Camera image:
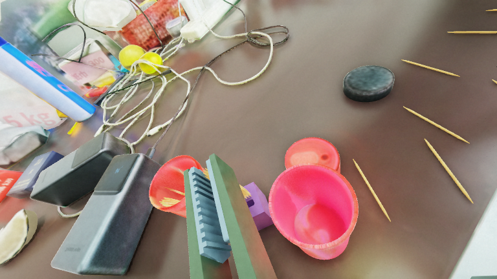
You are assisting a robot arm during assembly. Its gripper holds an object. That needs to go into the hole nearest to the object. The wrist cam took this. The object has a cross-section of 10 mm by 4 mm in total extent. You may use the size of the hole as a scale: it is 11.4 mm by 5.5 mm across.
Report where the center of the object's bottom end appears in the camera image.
[247, 197]
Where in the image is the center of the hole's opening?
[247, 204]
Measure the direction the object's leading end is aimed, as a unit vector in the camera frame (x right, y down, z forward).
[0.41, 0.52, 0.75]
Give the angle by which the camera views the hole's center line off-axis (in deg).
27.1 degrees
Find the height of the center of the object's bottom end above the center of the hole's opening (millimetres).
3.4 mm
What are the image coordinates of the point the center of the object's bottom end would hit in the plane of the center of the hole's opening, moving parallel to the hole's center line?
[248, 198]
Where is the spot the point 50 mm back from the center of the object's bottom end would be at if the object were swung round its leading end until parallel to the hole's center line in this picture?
[219, 172]
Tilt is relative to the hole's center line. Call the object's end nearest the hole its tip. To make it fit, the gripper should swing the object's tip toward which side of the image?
Left
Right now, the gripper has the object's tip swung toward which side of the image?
Right
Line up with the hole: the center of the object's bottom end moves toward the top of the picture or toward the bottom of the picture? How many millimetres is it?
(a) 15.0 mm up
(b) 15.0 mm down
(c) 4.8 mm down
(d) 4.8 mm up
c
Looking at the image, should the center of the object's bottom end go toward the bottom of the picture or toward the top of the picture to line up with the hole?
down
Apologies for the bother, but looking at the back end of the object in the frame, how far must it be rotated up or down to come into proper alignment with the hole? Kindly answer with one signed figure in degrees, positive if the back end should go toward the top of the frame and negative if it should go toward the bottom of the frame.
+2.5°
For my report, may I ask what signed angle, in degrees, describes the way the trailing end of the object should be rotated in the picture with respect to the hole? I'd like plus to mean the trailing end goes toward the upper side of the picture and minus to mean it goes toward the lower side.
+2.5°
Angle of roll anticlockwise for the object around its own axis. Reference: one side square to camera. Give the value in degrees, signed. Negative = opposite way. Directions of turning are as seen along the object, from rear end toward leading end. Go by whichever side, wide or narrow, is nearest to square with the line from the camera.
-32.4
